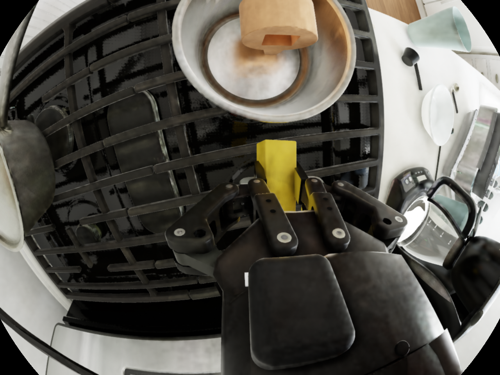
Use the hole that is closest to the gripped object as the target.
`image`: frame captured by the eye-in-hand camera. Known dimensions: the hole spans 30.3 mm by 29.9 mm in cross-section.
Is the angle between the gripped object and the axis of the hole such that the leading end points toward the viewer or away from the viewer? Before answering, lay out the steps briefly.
If it were straight, the gripped object would be seen about 100° from end-on
It's seen about 83° from end-on
Its tail end leans 100 - 83 = 17° toward the viewer, so its leading end points away from the viewer
=> Away

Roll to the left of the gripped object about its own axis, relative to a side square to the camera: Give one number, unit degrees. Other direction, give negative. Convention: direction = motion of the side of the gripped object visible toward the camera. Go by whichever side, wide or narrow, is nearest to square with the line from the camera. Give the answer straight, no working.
-20

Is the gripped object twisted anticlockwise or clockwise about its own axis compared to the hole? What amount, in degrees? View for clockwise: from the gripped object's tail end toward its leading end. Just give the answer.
10° clockwise
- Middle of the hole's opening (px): [279, 40]
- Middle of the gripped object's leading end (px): [275, 142]
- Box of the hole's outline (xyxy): [261, 34, 300, 45]
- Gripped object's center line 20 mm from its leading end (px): [275, 165]
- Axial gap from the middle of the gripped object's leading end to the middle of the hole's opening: 93.7 mm
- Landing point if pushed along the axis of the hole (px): [268, 36]
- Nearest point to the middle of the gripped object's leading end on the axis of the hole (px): [285, 139]
